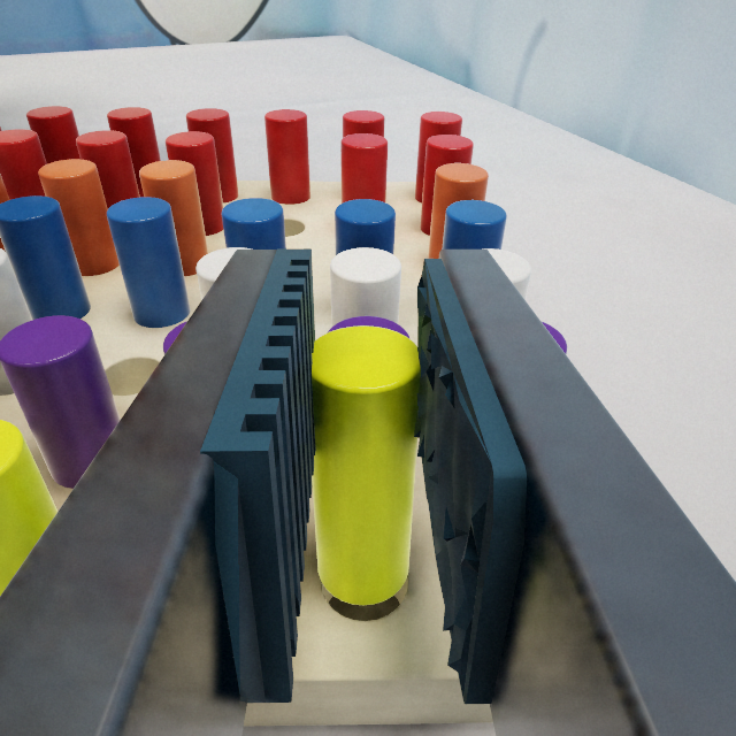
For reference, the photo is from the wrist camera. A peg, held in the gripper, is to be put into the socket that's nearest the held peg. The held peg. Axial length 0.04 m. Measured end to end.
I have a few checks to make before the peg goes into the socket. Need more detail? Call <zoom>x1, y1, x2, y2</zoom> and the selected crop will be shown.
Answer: <zoom>170, 280, 540, 650</zoom>
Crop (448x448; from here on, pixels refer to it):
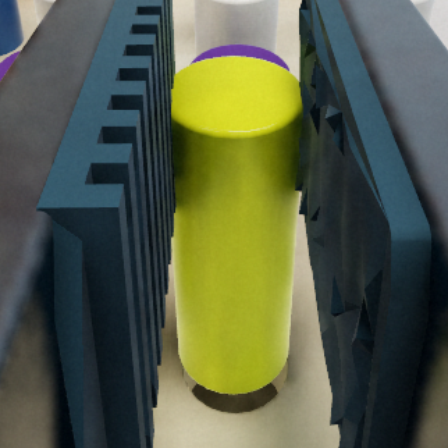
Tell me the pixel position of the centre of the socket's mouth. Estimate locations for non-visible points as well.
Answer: (235, 362)
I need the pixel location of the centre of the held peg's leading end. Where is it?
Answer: (233, 347)
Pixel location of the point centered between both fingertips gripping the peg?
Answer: (232, 74)
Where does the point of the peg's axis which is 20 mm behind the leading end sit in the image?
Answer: (233, 237)
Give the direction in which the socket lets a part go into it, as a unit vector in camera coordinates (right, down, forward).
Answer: [-0.02, 0.79, 0.61]
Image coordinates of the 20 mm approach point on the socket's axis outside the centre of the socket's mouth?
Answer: (237, 263)
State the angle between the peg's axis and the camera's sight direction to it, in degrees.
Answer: 37
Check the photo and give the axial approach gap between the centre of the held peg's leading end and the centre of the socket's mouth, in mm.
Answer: 3
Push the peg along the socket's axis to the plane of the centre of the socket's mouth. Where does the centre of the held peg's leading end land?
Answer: (233, 359)
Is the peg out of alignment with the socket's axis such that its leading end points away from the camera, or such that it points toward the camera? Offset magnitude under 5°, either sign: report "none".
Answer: none
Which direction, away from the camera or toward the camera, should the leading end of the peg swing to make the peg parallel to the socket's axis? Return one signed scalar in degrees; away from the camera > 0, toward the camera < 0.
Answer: 3
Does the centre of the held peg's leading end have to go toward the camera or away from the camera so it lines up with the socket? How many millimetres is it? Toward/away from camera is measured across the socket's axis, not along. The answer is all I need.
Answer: 0 mm
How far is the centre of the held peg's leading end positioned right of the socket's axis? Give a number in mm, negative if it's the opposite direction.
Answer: 0
